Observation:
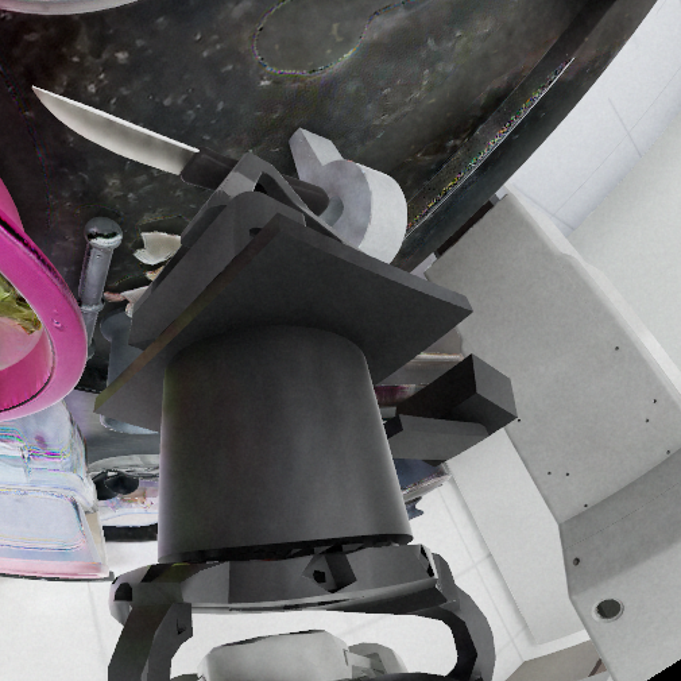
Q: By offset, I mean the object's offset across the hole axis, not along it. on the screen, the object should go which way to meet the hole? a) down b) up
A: a
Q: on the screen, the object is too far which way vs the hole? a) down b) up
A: b
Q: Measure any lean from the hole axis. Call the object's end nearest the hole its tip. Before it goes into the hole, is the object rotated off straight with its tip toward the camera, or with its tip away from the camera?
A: It's rotated with its tip away from the camera.
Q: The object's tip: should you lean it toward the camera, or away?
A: toward
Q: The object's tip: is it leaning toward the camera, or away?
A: away
